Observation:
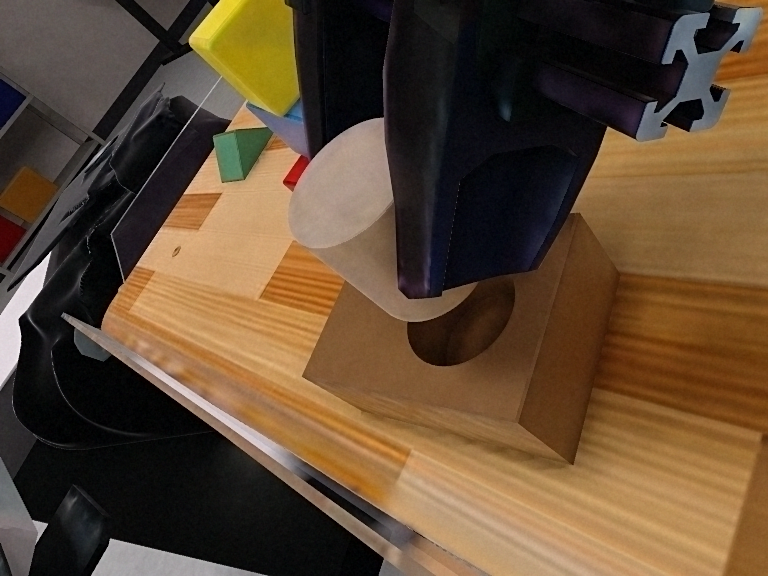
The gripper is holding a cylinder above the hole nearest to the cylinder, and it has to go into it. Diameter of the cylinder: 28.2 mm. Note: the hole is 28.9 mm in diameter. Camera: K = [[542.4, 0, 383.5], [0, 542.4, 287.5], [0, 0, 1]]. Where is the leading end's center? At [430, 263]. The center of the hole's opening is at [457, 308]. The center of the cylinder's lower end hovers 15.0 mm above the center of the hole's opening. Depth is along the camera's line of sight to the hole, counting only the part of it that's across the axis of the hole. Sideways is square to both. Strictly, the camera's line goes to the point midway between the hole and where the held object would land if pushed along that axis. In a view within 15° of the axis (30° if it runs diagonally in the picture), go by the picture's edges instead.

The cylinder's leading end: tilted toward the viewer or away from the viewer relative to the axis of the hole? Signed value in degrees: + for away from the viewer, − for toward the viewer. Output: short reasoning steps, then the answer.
Leading end at [430, 263]
20 mm back along its center line: [377, 210]
If it were straight, that would be at [372, 208]
The difference has a component of 5.2 px toward the viewer
At about 2.78 px/mm, that's 5.2 / 2.78 = 1.9 mm
Its tail end leans asin(1.9 / 20) = 5° that way, so its leading end points away from the viewer
=> 5
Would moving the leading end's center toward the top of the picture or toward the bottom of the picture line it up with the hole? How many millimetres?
Down, 3.3 mm
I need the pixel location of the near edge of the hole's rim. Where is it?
[493, 342]
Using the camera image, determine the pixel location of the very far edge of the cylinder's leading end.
[398, 234]
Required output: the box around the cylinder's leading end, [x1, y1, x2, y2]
[376, 208, 491, 322]
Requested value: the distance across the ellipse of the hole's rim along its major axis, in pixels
125 px
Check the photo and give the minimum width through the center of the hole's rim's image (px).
90 px
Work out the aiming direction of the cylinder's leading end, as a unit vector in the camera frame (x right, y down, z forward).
[0.56, 0.46, 0.69]
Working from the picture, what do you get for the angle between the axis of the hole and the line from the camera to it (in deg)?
45 deg
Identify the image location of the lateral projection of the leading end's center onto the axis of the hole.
[421, 275]
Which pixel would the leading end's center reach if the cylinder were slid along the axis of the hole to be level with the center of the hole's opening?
[466, 297]
